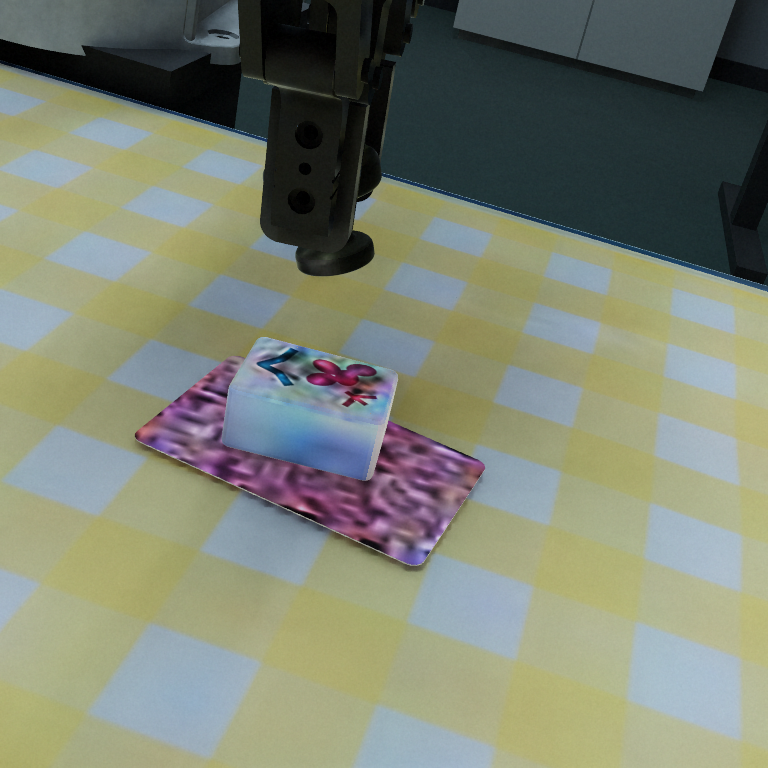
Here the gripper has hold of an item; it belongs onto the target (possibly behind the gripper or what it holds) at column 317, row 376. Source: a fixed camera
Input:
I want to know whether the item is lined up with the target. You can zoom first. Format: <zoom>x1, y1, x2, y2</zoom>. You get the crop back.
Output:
<zoom>110, 160, 430, 480</zoom>
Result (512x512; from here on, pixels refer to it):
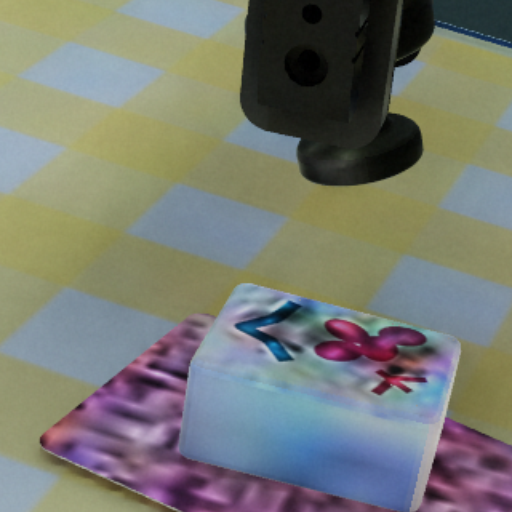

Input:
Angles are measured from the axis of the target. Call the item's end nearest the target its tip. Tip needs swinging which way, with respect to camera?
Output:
Away from the camera.

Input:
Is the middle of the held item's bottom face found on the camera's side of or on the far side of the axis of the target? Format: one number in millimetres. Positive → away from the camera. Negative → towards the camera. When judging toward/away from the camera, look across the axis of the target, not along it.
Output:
8.5

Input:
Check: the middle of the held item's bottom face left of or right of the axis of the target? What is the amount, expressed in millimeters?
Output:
1.1 mm left

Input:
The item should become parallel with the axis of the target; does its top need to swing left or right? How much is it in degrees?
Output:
19° right
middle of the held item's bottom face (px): (361, 162)
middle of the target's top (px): (332, 346)
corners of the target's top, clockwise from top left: (235, 276), (464, 334), (439, 422), (189, 359)
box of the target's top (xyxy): [189, 276, 464, 422]
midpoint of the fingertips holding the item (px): (341, 49)
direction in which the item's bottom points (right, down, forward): [0.13, 0.87, 0.48]
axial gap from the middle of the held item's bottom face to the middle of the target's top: 31.2 mm
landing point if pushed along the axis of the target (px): (331, 320)
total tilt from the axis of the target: 19°
